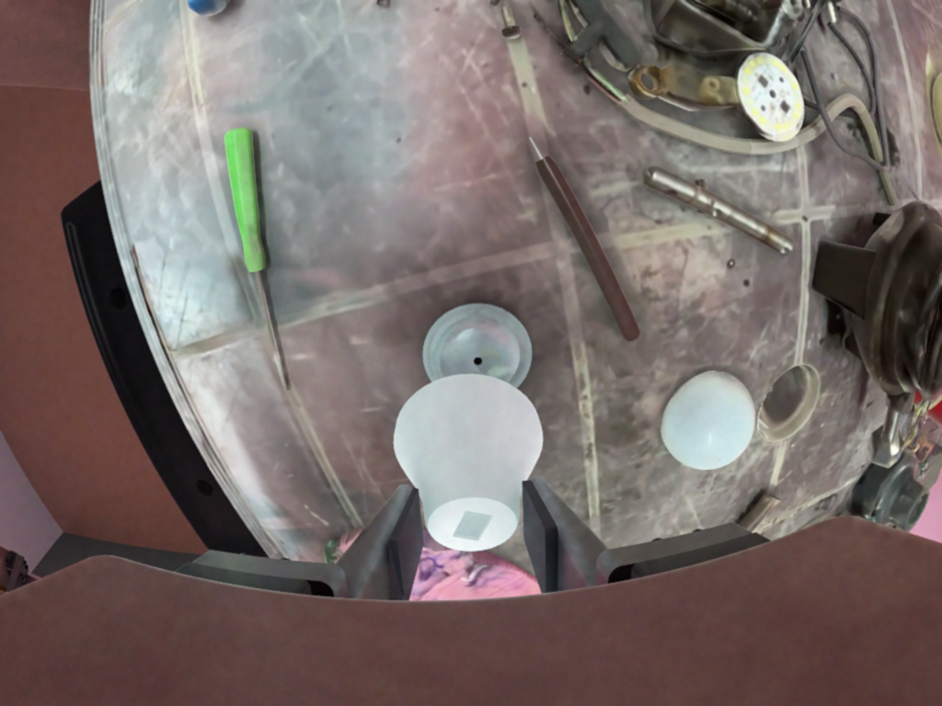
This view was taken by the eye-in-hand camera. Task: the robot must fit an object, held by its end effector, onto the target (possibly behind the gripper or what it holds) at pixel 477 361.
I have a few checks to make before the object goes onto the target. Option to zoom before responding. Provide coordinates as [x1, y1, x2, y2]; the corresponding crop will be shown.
[330, 290, 620, 580]
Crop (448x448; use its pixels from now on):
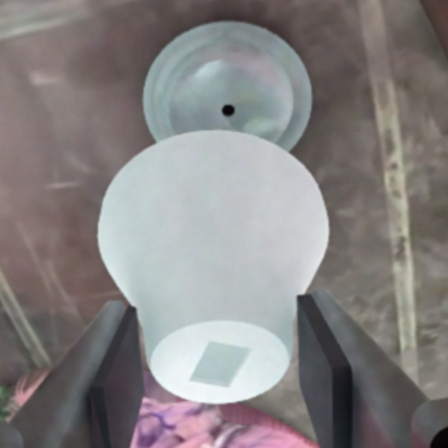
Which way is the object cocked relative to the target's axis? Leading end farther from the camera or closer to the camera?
Closer
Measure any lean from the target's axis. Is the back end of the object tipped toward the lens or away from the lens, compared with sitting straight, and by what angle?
Away from the lens, 5°
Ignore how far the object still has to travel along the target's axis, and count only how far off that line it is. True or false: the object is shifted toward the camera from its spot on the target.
False
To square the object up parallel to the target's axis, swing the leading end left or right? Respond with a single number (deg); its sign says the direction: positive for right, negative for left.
1
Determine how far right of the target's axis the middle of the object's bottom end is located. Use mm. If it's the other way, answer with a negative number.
-5.4
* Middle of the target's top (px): (228, 110)
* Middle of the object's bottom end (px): (212, 223)
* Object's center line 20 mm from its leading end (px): (215, 275)
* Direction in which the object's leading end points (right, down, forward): [-0.04, -0.46, 0.89]
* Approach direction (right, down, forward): [-0.01, -0.39, 0.92]
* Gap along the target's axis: 30.9 mm
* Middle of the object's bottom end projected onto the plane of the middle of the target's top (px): (212, 165)
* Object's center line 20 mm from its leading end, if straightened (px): (213, 270)
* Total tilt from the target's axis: 5 degrees
